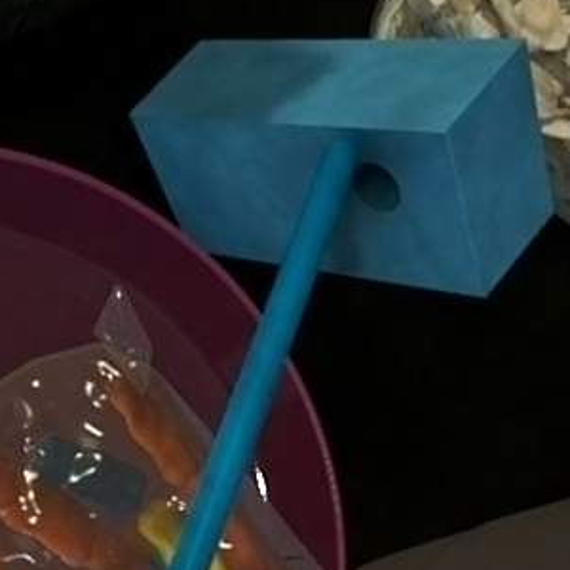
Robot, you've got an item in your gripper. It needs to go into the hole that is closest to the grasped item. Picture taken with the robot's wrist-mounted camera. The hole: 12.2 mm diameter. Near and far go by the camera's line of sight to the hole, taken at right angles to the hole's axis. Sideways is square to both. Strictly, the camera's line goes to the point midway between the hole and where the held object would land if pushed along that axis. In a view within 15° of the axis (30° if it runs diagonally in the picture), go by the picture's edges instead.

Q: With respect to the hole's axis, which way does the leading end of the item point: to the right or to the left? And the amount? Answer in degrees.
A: 17.2 degrees left
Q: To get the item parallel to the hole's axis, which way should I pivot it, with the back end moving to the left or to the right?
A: left
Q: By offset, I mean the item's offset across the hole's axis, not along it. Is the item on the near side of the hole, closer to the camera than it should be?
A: Yes
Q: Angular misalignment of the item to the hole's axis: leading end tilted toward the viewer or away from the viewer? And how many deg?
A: 7.1 degrees away
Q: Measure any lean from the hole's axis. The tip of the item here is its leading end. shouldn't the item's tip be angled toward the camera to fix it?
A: yes
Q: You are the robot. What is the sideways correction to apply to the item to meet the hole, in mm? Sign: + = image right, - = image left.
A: +10 mm
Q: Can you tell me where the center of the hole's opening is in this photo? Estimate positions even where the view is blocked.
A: (376, 187)
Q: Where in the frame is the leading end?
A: (342, 150)
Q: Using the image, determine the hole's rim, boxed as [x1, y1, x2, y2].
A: [352, 162, 400, 212]
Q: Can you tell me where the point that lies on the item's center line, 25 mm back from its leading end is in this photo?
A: (307, 245)
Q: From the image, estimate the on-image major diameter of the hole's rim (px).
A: 58
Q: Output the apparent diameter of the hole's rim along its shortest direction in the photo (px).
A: 39
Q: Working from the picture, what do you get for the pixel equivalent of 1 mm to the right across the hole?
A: 4.8
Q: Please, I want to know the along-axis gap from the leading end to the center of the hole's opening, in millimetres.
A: 3
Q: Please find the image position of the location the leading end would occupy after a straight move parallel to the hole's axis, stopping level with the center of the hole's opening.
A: (351, 140)
